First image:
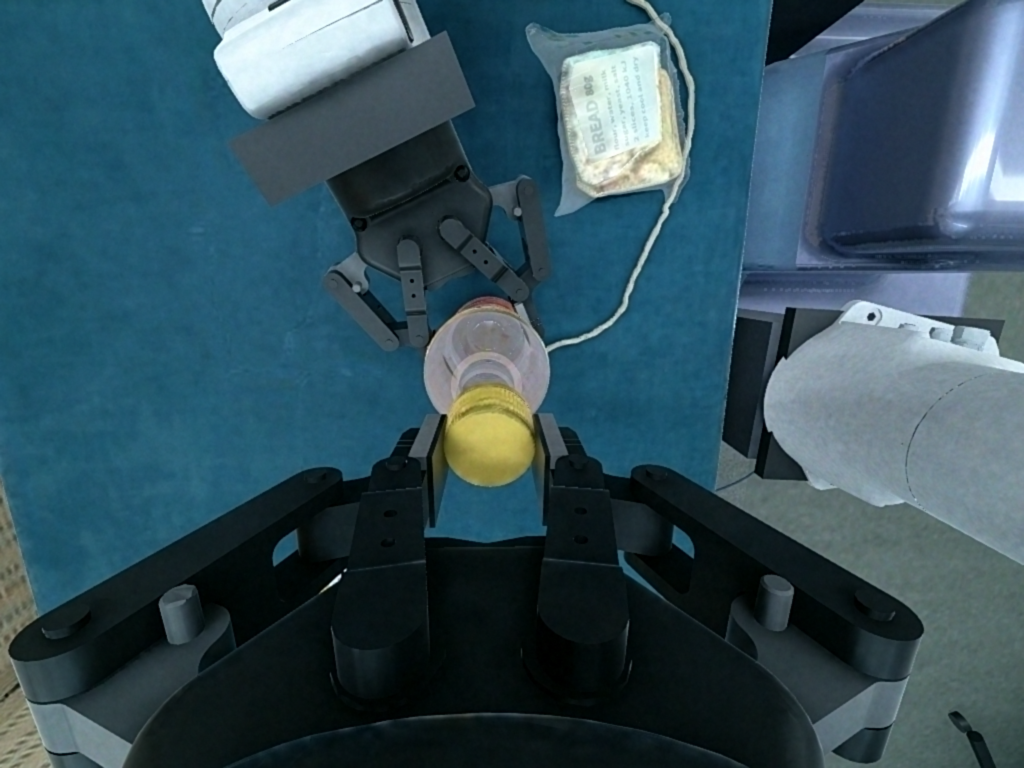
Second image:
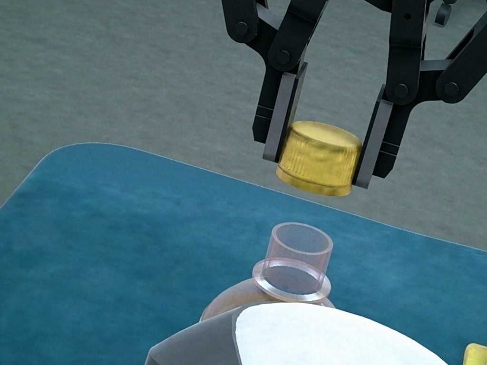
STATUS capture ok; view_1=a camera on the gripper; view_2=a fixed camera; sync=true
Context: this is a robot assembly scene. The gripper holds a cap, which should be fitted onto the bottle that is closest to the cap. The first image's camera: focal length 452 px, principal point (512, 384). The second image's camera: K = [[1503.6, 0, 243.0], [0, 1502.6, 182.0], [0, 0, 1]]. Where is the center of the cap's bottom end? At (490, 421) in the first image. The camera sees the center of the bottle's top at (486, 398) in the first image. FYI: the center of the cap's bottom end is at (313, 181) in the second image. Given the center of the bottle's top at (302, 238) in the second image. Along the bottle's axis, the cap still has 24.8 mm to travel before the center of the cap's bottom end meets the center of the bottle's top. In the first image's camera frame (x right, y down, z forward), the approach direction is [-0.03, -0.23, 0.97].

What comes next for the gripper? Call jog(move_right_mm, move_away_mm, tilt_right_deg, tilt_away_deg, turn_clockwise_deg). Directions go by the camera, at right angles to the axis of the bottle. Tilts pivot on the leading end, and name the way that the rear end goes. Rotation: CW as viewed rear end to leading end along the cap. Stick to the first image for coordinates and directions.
jog(-2.1, -1.8, -1, -8, 0)
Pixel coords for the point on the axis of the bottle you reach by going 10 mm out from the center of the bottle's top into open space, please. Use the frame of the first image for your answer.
(485, 405)
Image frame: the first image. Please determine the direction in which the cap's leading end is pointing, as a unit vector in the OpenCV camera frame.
[-0.04, -0.37, 0.93]
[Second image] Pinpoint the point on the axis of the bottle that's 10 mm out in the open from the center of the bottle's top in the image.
(308, 216)
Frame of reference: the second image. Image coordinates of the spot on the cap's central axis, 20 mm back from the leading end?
(326, 133)
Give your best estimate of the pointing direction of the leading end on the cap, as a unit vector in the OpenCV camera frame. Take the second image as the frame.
[-0.24, 0.92, 0.31]
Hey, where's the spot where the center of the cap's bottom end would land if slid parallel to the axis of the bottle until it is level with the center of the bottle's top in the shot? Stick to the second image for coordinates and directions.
(298, 234)
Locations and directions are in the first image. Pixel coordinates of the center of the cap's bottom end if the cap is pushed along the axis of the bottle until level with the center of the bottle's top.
(490, 402)
